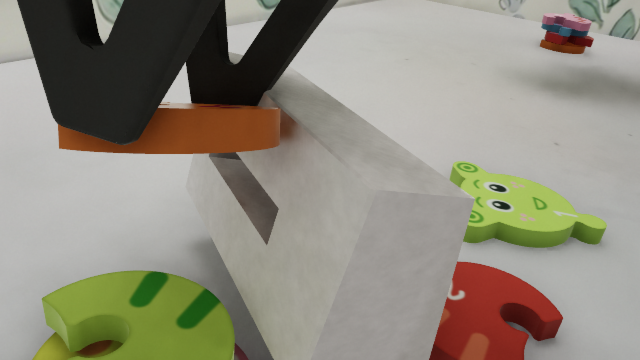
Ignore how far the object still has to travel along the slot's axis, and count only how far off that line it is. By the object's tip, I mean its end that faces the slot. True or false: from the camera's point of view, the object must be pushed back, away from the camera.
True

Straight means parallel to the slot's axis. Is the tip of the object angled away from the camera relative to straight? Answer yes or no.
no

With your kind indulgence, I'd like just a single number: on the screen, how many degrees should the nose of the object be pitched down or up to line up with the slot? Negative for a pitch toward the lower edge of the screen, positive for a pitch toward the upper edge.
-7.2°

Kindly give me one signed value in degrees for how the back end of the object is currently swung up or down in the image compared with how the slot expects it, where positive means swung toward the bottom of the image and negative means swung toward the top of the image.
+7.2°

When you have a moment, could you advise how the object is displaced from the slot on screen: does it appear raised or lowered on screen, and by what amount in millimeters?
Raised, 15 mm

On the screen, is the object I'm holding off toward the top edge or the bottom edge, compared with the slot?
top

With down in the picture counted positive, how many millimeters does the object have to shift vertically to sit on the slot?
15 mm
